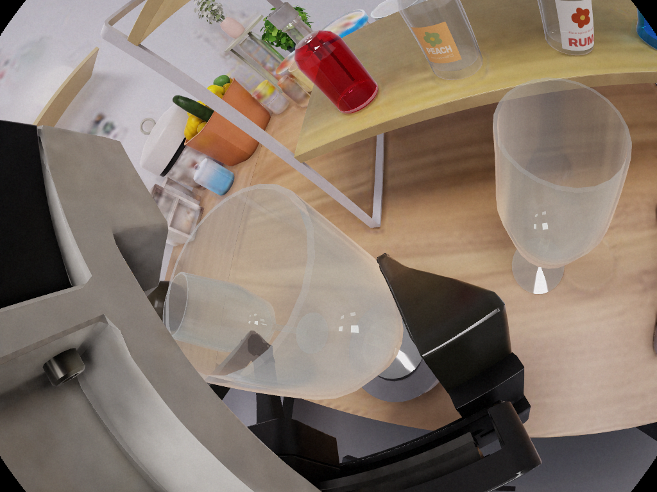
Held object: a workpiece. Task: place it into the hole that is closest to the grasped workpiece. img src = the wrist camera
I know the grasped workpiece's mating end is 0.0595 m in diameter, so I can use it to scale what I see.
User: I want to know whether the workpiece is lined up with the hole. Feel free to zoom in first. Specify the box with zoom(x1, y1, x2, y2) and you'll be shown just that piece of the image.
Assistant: zoom(130, 122, 500, 492)
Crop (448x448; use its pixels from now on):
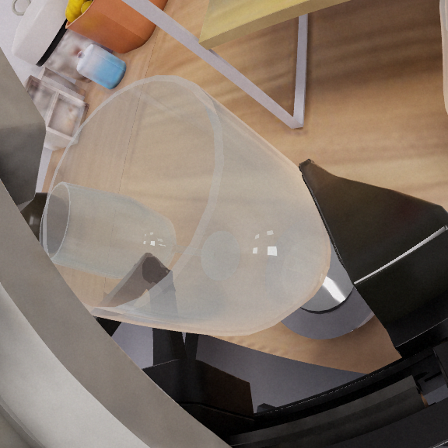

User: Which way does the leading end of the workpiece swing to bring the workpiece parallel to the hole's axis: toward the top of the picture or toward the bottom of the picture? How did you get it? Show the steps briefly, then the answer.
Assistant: Leading end at [318, 272]
50 mm back along its center line: [298, 265]
If it were straight, that would be at [286, 271]
The difference has a component of 5.8 px toward the top of the picture
At about 1.55 px/mm, that's 5.8 / 1.55 = 3.7 mm
Its tail end leans asin(3.7 / 50) = 4° that way, so its leading end points toward the bottom of the picture
Answer: up

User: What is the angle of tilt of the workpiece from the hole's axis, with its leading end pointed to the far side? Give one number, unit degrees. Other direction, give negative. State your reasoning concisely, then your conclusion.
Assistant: If it were straight, the workpiece would be seen about 24° from end-on
It's seen about 15° from end-on
Its tail end leans 24 - 15 = 9° to the near side, so its leading end points to the far side
Answer: +9

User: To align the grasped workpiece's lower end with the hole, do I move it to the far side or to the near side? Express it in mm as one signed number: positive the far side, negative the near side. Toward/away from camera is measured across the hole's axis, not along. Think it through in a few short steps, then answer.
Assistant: Leading end at [318, 272], hole at [319, 276]
Gap along the axis ≈ 27.6 mm
Pushed straight in, it lands at [331, 273]
Its miss has a component of 11.9 px to the near side
Scale that way ≈ 1.09 px/mm
Offset = 11.9 / 1.09 = 10.9 mm
Answer: +10.9

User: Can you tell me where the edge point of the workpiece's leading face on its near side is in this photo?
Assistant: [356, 273]

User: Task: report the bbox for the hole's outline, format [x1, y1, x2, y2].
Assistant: [285, 239, 355, 314]

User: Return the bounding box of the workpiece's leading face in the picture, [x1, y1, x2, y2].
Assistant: [281, 235, 356, 311]

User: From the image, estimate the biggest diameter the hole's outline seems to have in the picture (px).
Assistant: 75 px

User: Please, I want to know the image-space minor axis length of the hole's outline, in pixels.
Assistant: 70 px

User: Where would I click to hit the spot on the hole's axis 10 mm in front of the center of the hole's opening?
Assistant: [314, 276]

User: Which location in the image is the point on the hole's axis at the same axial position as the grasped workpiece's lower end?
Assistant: [305, 276]
